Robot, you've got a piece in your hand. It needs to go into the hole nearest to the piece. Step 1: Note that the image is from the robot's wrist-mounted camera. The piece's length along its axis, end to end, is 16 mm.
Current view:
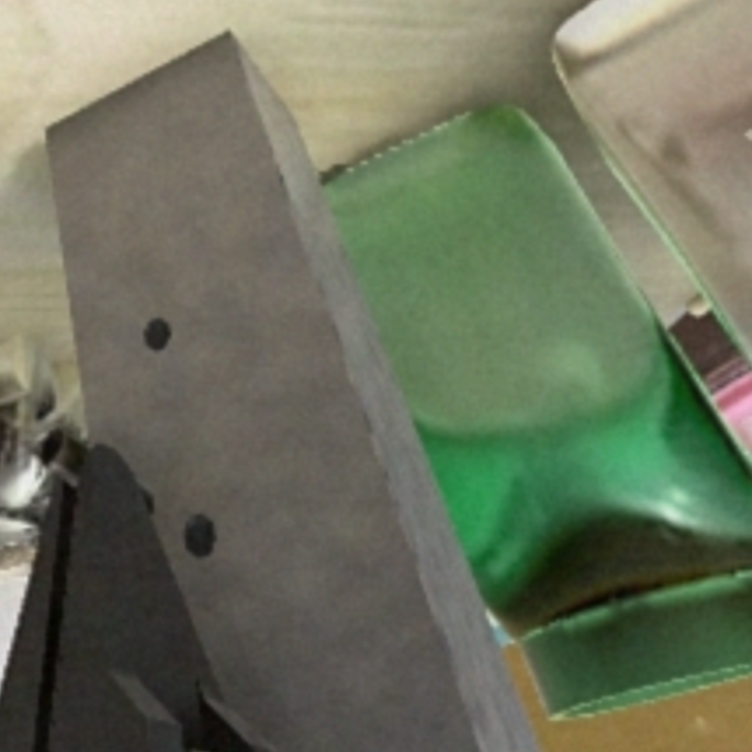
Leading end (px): (142, 507)
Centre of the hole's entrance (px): (199, 535)
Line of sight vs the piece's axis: 52°
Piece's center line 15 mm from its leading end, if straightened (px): (80, 476)
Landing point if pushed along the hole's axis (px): (200, 535)
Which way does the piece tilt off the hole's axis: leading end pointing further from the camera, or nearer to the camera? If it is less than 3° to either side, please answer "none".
Nearer
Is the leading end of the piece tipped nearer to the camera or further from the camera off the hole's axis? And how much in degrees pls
Nearer, 19°
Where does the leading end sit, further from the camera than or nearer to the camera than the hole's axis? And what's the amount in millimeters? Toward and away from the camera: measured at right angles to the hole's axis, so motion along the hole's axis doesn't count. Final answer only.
Nearer, 0.1 mm
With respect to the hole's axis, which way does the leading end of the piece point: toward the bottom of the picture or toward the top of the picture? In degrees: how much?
Down, 6°
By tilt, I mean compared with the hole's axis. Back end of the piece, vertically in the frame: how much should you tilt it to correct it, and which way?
6°, down
